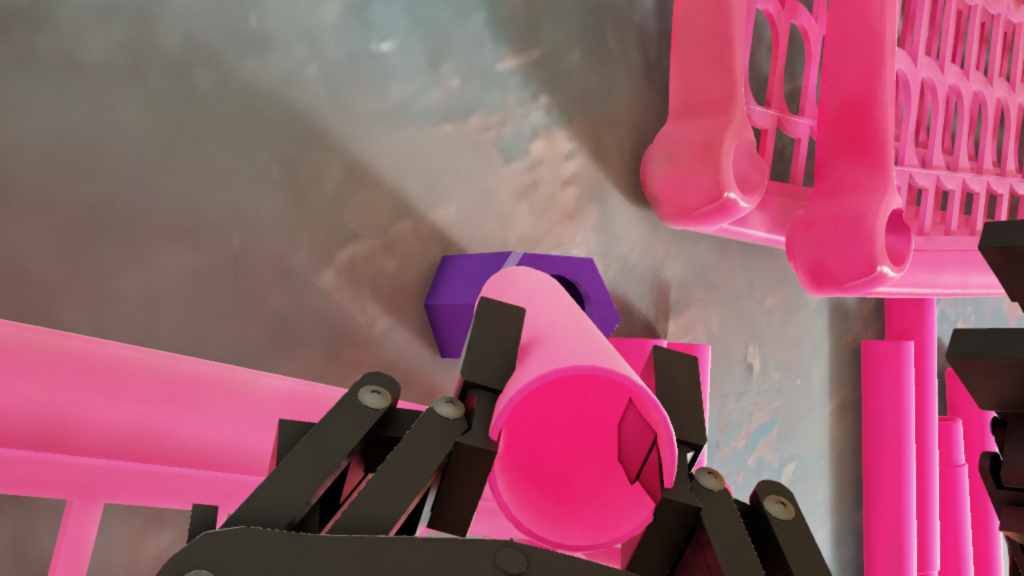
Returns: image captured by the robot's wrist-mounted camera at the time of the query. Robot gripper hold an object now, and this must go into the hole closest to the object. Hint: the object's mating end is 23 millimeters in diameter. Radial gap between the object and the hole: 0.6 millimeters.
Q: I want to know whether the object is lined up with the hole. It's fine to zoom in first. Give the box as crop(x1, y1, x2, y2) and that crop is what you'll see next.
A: crop(380, 190, 640, 450)
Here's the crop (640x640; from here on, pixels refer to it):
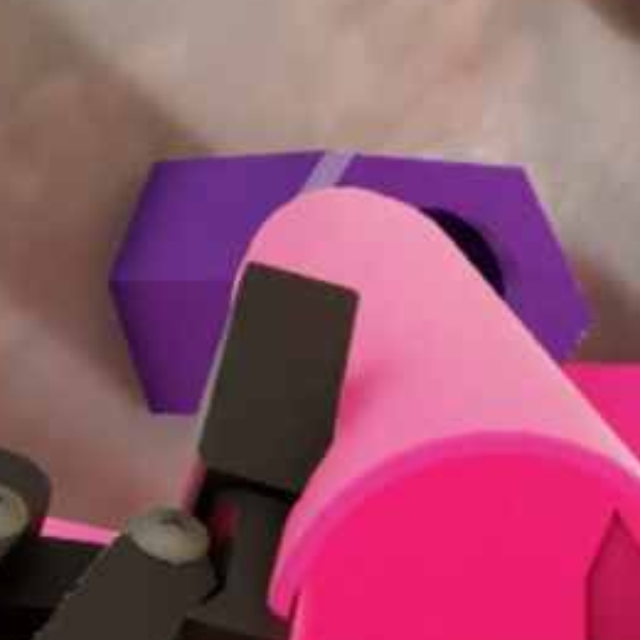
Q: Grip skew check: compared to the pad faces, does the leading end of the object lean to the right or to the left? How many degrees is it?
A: 0 deg
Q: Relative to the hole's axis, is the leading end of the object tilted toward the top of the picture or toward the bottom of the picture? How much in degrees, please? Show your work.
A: Leading end at [341, 286]
50 mm back along its center line: [367, 350]
If it were straight, that would be at [400, 318]
The difference has a component of 32.1 px toward the bottom of the picture
At about 10.45 px/mm, that's 32.1 / 10.45 = 3.1 mm
Its back end leans asin(3.1 / 50) = 4° that way, so its leading end points toward the top of the picture
Final answer: 4 deg up
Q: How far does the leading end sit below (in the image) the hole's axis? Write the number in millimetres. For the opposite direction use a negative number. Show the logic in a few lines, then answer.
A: Leading end at [341, 286], hole at [428, 307]
Gap along the axis ≈ 23.5 mm
Pushed straight in, it lands at [319, 274]
Its miss has a component of 33.1 px toward the top of the picture
Scale that way ≈ 8.2 px/mm
Offset = 33.1 / 8.2 = 4.0 mm
Final answer: -4.0
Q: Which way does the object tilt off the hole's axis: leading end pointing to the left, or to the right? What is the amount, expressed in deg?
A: 4 deg right
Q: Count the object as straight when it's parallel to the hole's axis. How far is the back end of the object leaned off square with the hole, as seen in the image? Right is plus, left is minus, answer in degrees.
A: -4°
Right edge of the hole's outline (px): [527, 306]
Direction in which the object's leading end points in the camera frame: [-0.04, -0.11, 0.99]
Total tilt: 5 deg
